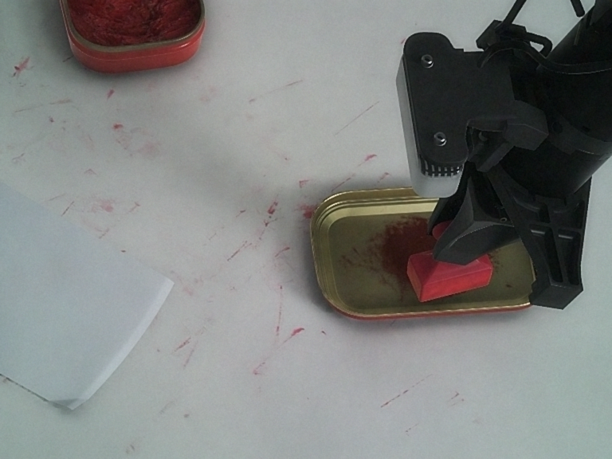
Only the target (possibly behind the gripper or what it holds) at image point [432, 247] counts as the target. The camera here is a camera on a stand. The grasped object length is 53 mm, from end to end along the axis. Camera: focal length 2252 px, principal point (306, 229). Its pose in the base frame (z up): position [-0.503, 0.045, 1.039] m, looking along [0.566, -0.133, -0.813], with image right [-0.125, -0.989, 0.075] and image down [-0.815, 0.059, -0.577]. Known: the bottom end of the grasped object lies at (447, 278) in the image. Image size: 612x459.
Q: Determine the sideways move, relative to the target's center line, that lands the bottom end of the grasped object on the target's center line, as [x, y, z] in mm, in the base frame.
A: [28.7, 2.6, 0.0]

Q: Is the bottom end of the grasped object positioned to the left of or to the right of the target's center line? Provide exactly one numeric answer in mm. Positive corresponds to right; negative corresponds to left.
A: 11.9

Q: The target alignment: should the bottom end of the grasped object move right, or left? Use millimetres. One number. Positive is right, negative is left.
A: -11.9

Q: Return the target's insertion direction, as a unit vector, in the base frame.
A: [0.00, 0.00, -1.00]

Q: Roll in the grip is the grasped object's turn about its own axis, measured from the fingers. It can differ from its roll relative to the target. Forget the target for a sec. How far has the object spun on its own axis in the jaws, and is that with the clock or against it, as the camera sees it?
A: 12.3 degrees against the clock

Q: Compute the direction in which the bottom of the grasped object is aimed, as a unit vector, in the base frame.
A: [0.00, 0.00, -1.00]

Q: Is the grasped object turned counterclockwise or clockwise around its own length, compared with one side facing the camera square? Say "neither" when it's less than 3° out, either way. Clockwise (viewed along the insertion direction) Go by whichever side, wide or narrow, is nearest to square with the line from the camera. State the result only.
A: counterclockwise

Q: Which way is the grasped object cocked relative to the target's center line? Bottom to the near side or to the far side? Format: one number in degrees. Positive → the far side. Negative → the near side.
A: 0.2

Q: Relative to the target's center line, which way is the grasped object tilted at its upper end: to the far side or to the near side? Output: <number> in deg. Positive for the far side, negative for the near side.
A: -0.2

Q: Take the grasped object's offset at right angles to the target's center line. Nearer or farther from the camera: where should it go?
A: farther

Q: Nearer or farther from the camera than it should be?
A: nearer

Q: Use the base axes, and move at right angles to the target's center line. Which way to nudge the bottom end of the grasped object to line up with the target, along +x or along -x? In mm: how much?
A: 28.7 mm +x

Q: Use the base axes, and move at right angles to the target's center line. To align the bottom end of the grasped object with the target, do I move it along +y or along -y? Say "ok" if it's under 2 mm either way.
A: +y

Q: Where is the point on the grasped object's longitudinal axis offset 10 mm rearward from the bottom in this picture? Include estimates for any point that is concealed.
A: (449, 268)

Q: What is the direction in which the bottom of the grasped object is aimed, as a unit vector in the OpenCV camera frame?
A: [-0.07, 0.57, 0.82]

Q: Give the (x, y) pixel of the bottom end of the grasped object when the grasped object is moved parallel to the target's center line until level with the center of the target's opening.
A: (445, 289)

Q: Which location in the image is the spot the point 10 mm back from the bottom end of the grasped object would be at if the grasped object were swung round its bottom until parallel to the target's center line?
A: (449, 268)
